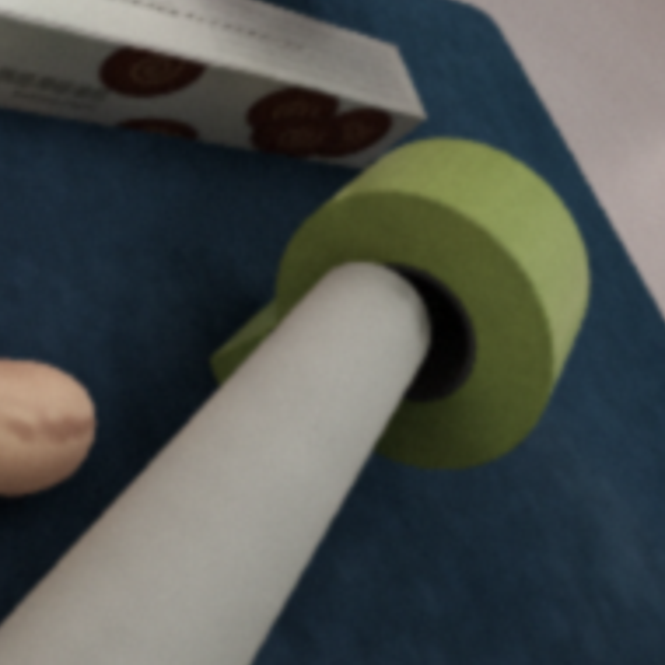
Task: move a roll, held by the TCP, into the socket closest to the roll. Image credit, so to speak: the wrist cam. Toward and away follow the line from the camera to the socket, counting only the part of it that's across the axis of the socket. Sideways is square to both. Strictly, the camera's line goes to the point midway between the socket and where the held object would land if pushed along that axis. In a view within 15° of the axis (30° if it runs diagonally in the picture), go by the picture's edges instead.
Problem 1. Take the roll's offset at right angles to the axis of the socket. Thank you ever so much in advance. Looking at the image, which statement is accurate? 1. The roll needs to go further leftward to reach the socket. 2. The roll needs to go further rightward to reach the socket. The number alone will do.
2
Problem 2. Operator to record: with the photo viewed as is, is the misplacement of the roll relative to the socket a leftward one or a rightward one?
Leftward
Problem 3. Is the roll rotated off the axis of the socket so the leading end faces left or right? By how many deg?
2° left
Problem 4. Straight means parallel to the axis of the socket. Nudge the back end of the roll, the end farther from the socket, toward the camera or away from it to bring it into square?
Away from it
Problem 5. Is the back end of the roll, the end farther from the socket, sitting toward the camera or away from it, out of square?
Toward the camera
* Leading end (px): (368, 323)
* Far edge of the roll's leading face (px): (334, 366)
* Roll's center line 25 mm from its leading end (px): (337, 366)
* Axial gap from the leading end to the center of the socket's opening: 3 mm
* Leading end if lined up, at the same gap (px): (401, 338)
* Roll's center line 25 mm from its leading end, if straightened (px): (329, 369)
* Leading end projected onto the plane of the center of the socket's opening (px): (372, 318)
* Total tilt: 6°
